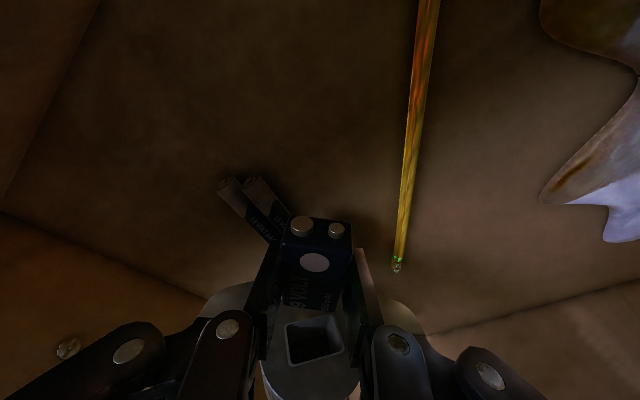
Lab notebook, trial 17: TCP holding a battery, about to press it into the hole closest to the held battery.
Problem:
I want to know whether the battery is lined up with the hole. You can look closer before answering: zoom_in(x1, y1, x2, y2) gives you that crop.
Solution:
zoom_in(220, 170, 450, 400)
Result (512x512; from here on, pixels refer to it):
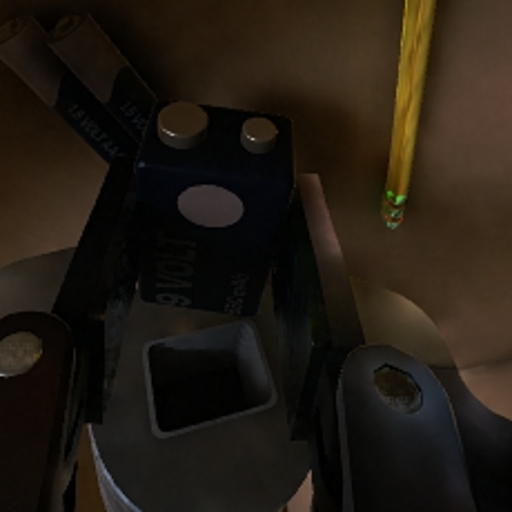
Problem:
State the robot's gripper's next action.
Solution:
Roll the battery 21° counterclockwise, as seen from its back end. Move the battery 5.7 mm right and 8.1 mm towards the camera. Then push it straight in.
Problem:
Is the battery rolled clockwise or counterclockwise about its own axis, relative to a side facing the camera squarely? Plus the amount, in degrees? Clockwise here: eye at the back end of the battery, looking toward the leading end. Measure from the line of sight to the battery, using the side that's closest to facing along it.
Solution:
1° clockwise
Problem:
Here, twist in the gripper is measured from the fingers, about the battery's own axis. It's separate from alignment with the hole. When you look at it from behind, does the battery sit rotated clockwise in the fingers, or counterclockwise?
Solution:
clockwise
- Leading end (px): (202, 275)
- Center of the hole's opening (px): (208, 373)
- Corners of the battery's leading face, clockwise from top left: (153, 235), (260, 250), (257, 322), (137, 304)
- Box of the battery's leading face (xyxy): [137, 235, 260, 322]
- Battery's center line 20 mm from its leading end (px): (208, 223)
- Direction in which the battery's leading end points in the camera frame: [-0.09, 0.79, 0.60]
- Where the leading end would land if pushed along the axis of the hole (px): (193, 334)
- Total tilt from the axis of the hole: 1°
